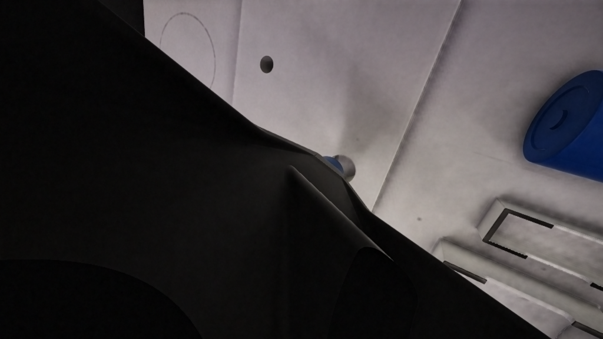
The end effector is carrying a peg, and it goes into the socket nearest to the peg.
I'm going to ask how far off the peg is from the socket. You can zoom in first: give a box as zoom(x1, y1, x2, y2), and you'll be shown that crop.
zoom(280, 120, 380, 220)
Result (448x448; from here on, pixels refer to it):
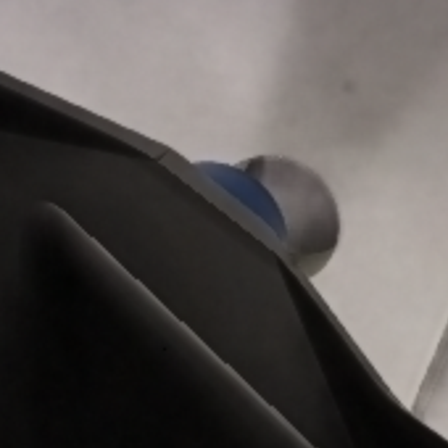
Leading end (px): (208, 239)
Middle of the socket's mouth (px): (270, 222)
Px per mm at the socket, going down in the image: 7.7
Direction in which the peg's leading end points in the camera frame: [0.35, -0.19, 0.92]
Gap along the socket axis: 24.9 mm
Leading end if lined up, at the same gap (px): (199, 286)
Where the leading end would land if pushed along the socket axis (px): (279, 182)
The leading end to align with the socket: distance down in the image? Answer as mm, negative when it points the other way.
+5.2
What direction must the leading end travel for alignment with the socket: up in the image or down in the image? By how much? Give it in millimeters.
Down, 5.2 mm
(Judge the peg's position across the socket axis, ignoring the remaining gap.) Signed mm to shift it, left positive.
0.8 mm
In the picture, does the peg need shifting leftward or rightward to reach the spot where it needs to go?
It needs shifting leftward.
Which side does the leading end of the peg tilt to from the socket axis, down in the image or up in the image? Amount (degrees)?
Down, 5°
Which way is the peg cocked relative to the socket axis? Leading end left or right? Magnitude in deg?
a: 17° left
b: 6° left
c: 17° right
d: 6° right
b
